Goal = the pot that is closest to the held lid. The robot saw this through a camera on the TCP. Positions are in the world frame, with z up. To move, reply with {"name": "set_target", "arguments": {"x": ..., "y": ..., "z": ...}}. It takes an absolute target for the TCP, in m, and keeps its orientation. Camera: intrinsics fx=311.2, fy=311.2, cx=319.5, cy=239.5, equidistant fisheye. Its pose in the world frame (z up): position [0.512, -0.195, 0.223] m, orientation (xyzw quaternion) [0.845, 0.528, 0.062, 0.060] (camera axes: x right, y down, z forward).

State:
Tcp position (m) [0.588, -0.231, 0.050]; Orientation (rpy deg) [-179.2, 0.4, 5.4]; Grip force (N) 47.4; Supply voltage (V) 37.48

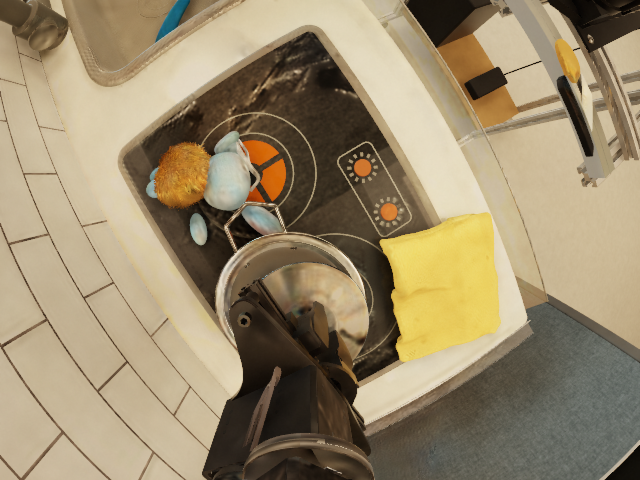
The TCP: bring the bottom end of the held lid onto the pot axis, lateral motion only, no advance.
{"name": "set_target", "arguments": {"x": 0.578, "y": -0.238, "z": 0.050}}
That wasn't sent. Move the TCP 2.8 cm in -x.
{"name": "set_target", "arguments": {"x": 0.560, "y": -0.231, "z": 0.050}}
